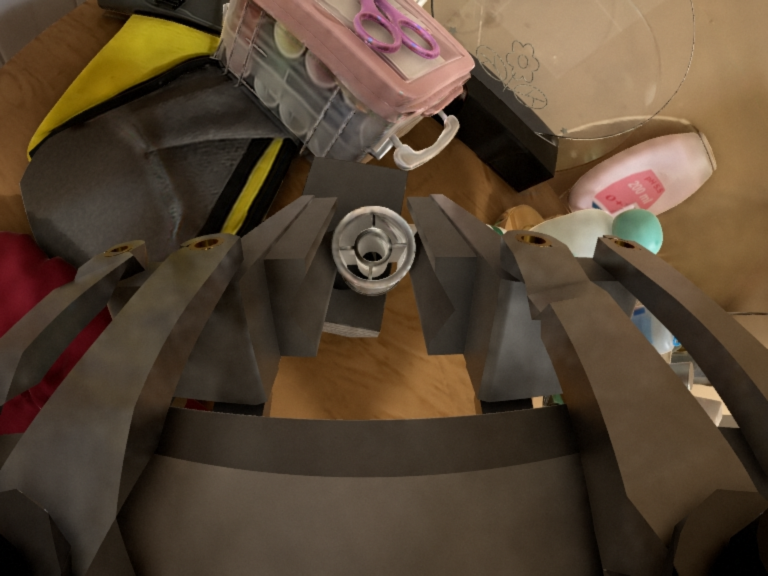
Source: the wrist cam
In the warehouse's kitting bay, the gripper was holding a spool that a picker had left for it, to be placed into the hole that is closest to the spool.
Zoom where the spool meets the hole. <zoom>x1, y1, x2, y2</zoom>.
<zoom>260, 170, 460, 370</zoom>
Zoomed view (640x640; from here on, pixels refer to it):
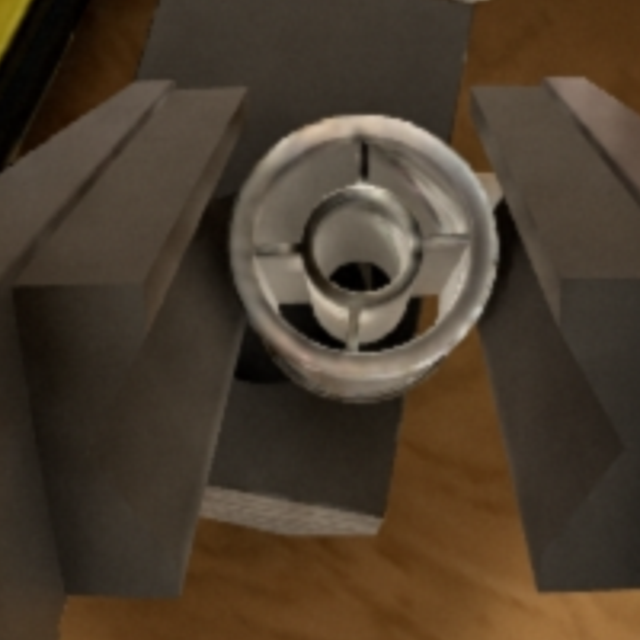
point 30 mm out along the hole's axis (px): [250, 189]

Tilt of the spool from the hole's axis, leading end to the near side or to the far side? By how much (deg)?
far side, 8°

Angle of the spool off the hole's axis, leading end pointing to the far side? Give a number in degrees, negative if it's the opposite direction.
8

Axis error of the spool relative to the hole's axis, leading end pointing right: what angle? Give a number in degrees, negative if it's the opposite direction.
1
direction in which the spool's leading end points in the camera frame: [-0.04, 0.07, 1.00]
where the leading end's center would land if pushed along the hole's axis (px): [358, 308]
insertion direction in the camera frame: [-0.05, 0.22, 0.97]
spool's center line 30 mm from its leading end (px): [361, 251]

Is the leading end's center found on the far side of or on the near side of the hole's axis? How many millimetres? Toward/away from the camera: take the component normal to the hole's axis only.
near side, 4.3 mm
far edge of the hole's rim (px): [263, 186]
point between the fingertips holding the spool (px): [359, 187]
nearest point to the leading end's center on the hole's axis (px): [265, 270]

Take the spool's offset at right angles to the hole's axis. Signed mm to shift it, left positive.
10.9 mm

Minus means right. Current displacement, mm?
-10.9 mm
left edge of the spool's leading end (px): [253, 305]
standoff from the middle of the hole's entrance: 4.7 mm
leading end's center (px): [358, 297]
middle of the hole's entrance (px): [268, 281]
